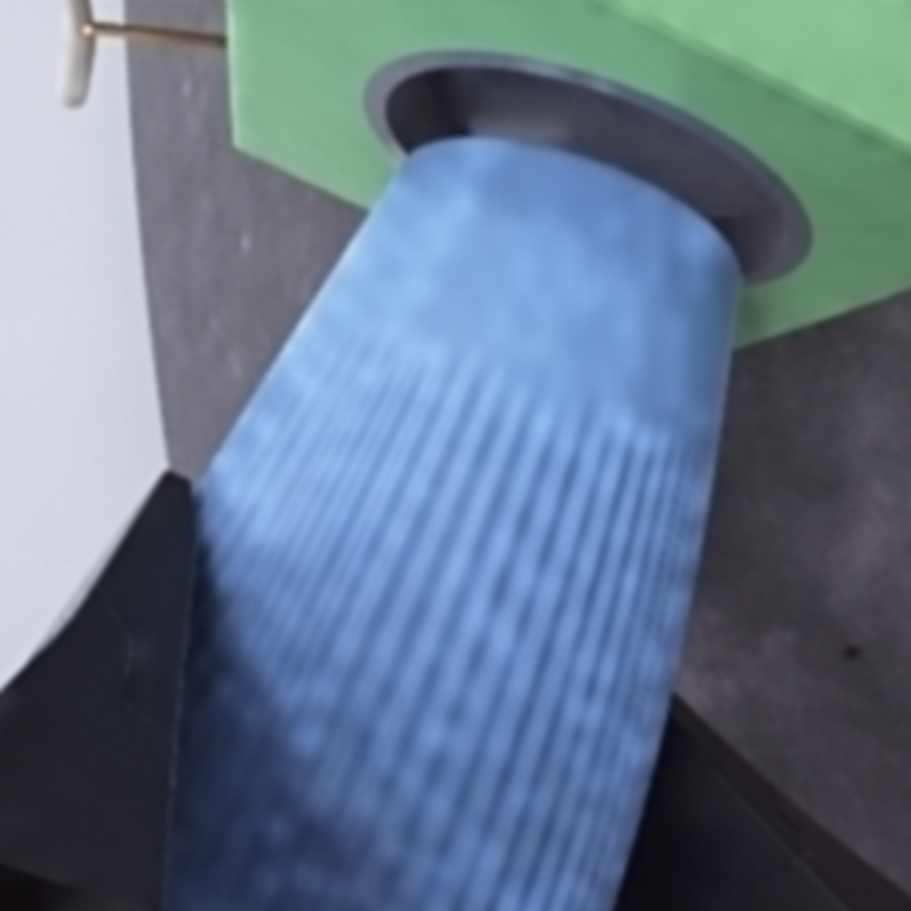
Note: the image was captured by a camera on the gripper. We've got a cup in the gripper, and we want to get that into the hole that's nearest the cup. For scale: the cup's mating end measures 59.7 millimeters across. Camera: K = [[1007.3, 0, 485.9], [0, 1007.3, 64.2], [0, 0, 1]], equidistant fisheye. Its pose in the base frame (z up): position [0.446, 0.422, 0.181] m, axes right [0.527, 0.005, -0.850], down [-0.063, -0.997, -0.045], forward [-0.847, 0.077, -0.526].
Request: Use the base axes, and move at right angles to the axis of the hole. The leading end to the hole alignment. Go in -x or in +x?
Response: +x
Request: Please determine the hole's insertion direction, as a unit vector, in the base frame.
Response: [-0.13, 0.85, -0.50]
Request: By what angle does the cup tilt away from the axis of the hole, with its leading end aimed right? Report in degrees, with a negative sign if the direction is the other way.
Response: -1
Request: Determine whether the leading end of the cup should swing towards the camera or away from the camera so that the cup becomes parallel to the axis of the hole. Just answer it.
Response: towards
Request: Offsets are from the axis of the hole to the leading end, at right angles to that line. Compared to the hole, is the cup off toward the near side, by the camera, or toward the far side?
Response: Toward the far side, 13 mm.
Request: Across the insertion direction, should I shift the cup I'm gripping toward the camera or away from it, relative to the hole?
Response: I should shift it toward the camera.
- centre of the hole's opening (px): (580,187)
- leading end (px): (568,231)
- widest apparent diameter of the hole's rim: 424 px
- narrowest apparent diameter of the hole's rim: 163 px
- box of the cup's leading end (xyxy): [402, 131, 742, 309]
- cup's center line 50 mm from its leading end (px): (456,528)
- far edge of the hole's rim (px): (557,249)
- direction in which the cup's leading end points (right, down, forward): [0.35, -0.80, 0.50]
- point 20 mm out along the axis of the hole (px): (533,309)
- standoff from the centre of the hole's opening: 3 mm
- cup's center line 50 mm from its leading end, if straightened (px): (451,527)
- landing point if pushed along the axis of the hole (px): (573,216)
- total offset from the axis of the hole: 13 mm
